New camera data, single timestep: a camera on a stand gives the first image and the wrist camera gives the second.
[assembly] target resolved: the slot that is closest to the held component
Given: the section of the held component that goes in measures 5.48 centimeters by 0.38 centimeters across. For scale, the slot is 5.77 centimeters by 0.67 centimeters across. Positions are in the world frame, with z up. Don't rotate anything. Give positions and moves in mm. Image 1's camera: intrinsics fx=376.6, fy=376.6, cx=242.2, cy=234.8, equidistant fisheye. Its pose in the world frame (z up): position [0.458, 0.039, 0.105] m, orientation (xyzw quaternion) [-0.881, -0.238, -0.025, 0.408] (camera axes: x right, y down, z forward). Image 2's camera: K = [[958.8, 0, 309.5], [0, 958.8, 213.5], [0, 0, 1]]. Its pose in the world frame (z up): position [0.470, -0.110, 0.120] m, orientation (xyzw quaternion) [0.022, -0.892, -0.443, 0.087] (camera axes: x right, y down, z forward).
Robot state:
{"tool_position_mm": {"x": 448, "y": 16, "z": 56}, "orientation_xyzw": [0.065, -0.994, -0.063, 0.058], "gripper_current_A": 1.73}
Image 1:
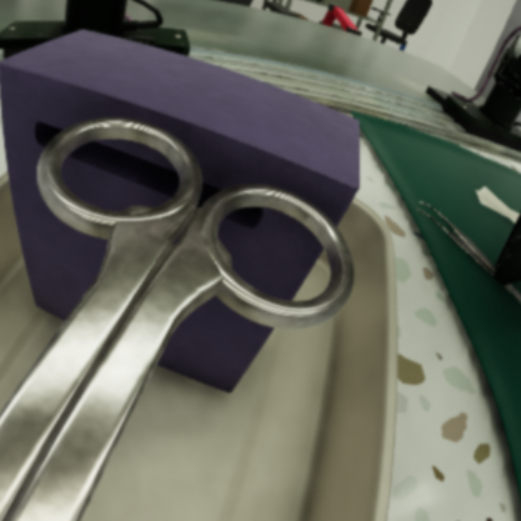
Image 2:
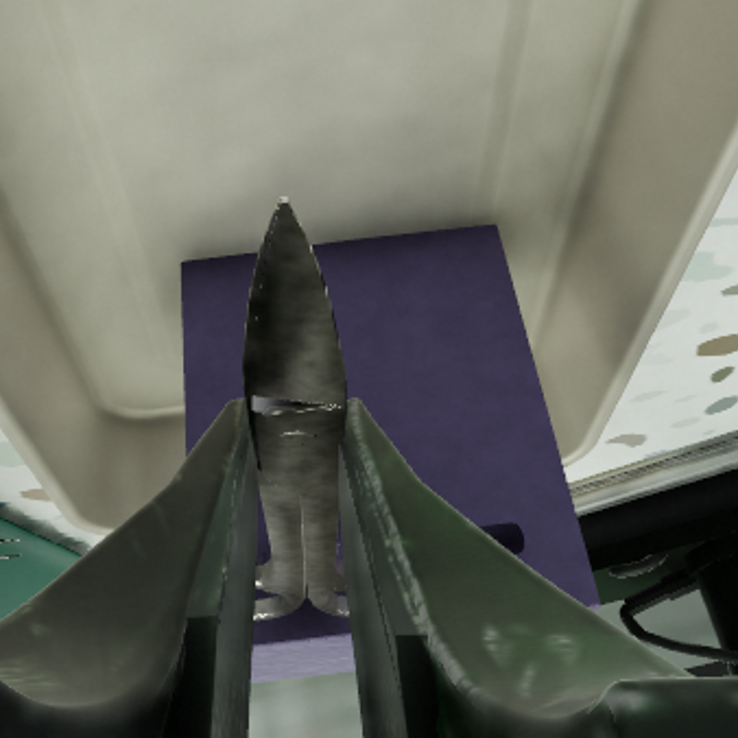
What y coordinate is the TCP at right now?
16

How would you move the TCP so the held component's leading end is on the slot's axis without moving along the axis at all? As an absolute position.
{"x": 429, "y": 13, "z": 46}
